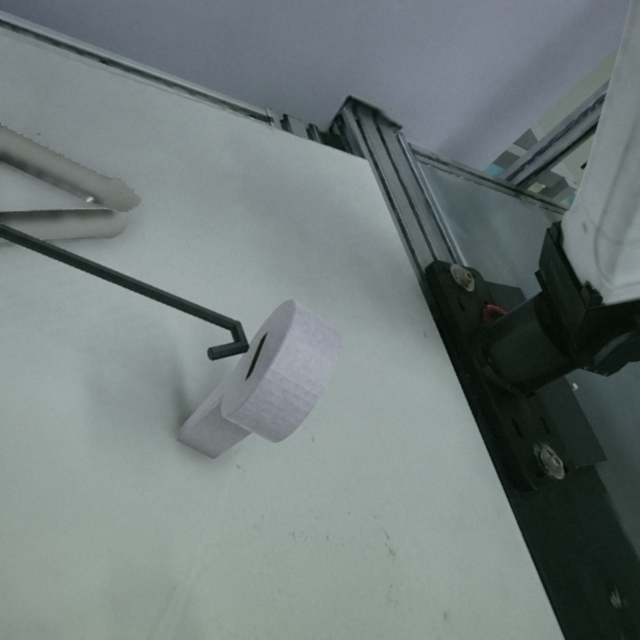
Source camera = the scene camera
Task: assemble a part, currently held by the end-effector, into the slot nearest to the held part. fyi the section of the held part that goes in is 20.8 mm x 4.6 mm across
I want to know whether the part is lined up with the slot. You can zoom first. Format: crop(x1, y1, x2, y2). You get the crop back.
crop(60, 230, 310, 480)
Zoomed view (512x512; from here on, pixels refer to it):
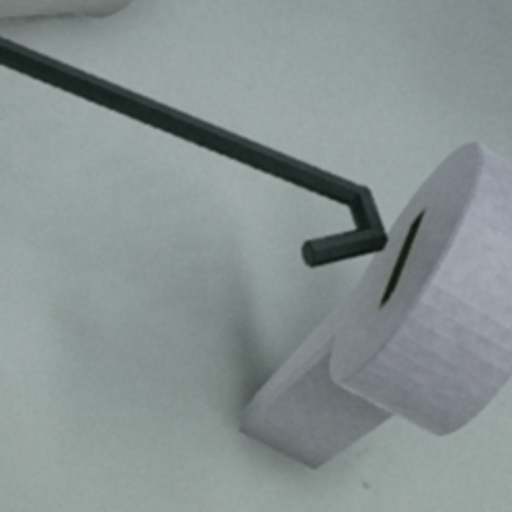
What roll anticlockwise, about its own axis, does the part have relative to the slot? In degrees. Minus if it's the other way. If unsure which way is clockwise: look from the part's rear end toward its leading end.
3
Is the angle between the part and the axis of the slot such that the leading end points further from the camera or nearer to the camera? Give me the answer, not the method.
nearer
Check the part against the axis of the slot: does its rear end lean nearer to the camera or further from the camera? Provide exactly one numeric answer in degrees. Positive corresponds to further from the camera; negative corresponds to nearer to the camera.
6
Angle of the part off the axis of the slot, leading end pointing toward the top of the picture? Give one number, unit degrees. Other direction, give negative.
8
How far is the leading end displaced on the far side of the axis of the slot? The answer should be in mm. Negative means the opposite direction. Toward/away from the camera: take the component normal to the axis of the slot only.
-3.0
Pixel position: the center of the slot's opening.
(402, 257)
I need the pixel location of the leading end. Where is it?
(387, 243)
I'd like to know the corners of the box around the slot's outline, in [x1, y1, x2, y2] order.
[380, 211, 425, 306]
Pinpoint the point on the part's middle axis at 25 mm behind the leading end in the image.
(255, 190)
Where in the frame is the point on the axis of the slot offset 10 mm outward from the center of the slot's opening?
(356, 230)
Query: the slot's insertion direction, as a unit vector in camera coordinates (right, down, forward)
[0.81, 0.52, 0.28]
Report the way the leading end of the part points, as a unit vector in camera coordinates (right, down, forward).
[0.90, 0.39, 0.19]
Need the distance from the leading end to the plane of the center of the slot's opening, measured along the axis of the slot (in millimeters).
4.4
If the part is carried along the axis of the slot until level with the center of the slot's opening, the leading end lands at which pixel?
(407, 255)
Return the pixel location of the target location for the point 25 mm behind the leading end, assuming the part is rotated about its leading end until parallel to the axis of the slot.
(265, 171)
